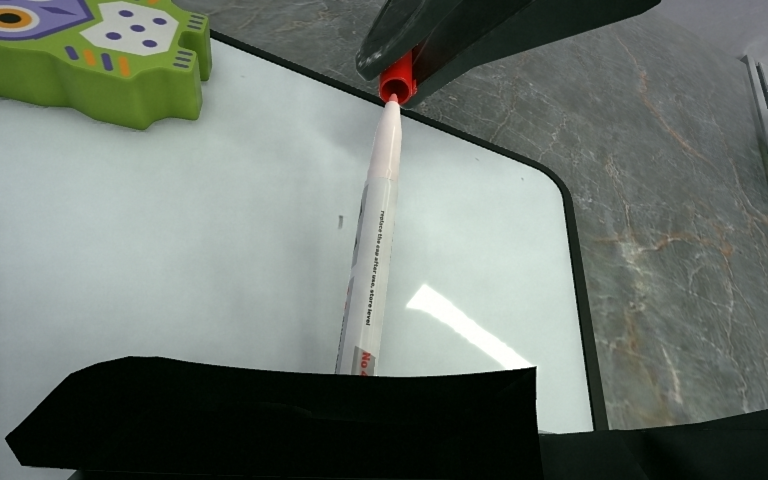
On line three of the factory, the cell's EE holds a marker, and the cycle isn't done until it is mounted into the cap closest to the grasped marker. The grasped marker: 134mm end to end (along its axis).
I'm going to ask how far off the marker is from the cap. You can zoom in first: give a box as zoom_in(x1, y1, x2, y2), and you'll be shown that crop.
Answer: zoom_in(330, 40, 450, 160)
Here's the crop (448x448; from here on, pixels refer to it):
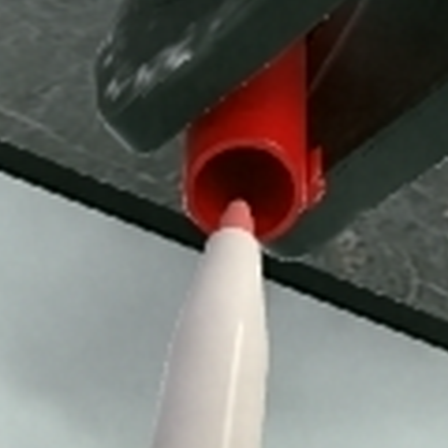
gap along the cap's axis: 2 mm
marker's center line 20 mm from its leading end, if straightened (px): [236, 362]
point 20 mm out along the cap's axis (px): [241, 348]

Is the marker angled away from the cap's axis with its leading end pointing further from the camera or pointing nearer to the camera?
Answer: nearer

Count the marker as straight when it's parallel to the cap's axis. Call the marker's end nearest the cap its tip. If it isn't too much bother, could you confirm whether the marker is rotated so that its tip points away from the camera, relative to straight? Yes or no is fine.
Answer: No
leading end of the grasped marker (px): [239, 204]
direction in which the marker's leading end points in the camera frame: [0.12, -0.93, 0.34]

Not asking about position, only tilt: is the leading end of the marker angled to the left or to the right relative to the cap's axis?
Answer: right

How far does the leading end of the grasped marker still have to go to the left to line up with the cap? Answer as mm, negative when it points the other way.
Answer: 0
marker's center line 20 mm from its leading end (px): [212, 404]
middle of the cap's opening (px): [243, 193]
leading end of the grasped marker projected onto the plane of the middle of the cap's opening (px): [240, 193]
